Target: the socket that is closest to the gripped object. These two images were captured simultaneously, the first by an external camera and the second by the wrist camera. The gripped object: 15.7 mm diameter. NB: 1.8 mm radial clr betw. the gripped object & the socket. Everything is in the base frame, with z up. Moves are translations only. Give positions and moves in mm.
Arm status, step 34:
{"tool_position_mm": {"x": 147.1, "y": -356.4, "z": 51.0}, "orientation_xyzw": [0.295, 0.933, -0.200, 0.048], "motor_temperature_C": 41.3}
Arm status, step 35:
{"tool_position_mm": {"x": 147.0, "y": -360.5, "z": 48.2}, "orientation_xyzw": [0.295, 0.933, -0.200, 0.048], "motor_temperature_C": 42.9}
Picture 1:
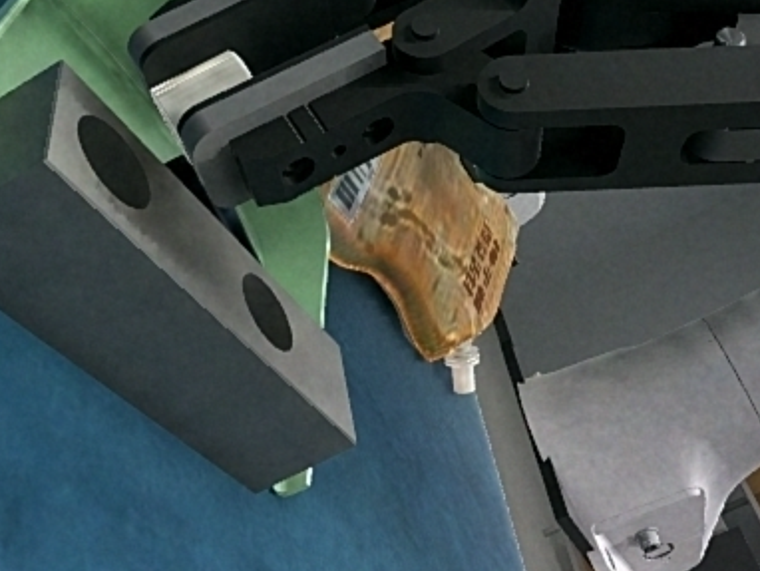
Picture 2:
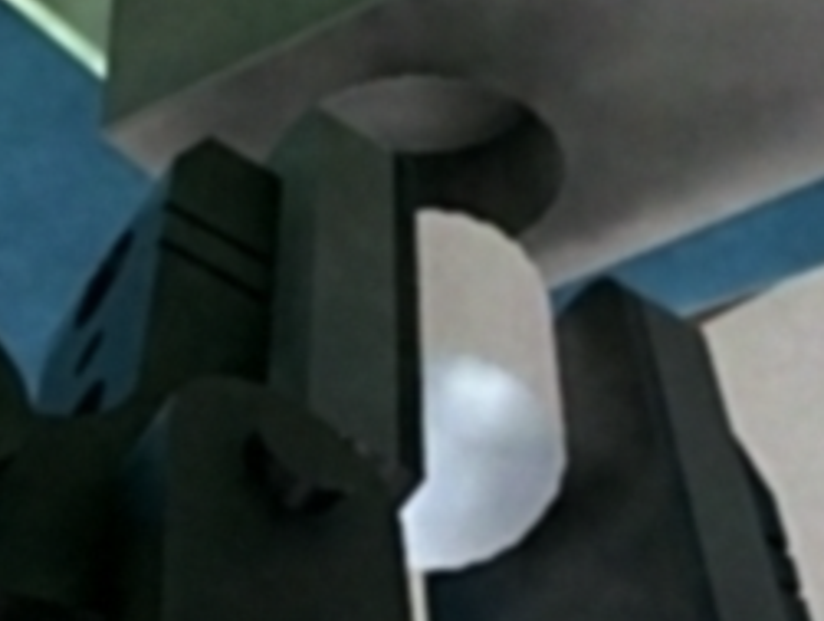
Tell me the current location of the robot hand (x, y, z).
{"x": 147.0, "y": -360.5, "z": 48.2}
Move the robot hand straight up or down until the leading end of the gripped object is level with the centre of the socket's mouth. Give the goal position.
{"x": 147.0, "y": -360.5, "z": 35.9}
